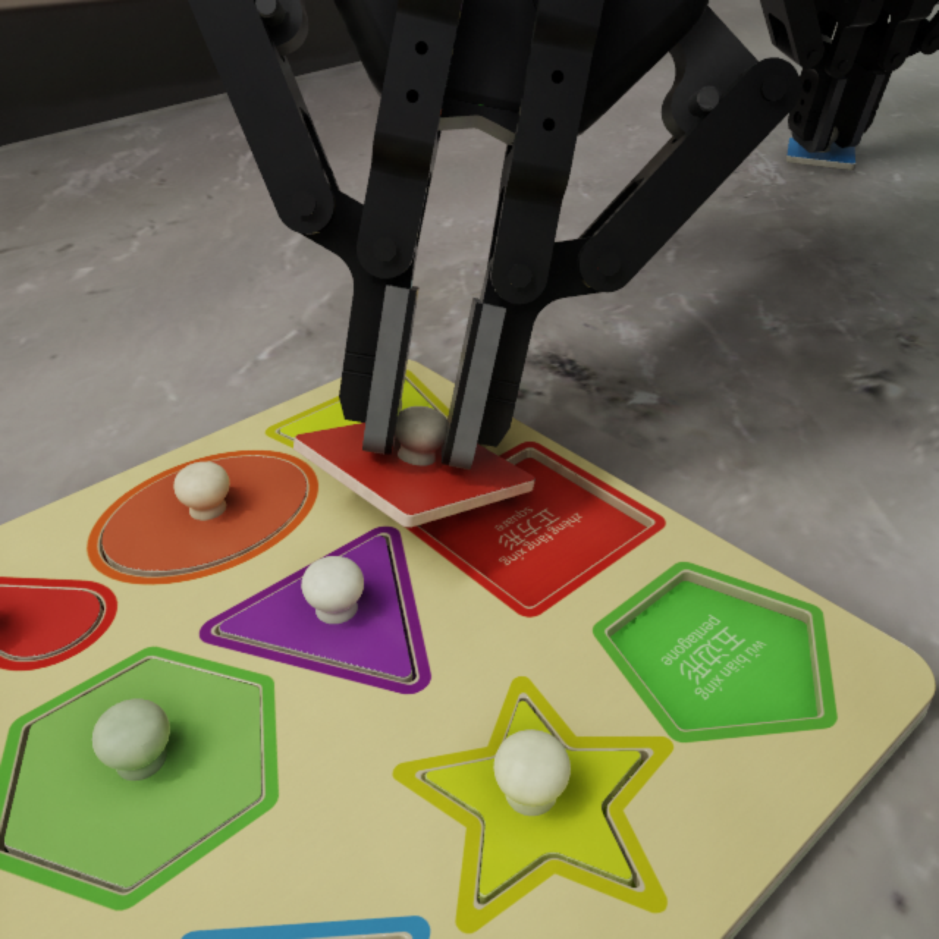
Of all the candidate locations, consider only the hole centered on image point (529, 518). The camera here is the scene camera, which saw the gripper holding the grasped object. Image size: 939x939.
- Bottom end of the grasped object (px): x=414, y=469
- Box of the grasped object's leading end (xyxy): [290, 422, 535, 529]
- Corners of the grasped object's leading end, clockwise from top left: x=290, y=447, x=420, y=422, x=535, y=490, x=406, y=529
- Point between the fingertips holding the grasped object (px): x=422, y=421
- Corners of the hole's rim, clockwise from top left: x=405, y=516, x=530, y=446, x=656, y=521, x=529, y=609
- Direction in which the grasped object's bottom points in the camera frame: [-0.19, 0.89, 0.42]
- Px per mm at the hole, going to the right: 4.1
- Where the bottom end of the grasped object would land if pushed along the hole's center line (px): x=417, y=511
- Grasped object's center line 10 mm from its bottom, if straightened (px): x=411, y=435

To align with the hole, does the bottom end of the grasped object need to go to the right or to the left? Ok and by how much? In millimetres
27.9 mm right

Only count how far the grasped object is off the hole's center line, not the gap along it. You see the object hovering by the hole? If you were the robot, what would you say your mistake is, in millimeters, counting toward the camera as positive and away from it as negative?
-3.9 mm

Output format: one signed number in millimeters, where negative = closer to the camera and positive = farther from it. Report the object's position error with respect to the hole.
3.9

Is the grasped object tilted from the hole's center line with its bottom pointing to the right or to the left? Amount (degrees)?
12 degrees left

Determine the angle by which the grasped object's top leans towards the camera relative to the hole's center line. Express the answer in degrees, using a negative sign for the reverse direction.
-12

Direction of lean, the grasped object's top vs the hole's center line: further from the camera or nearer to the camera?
Further

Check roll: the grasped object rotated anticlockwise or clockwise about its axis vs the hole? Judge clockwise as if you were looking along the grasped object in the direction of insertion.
Anticlockwise

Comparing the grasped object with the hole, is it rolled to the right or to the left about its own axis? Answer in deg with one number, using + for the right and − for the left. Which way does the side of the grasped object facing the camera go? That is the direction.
2
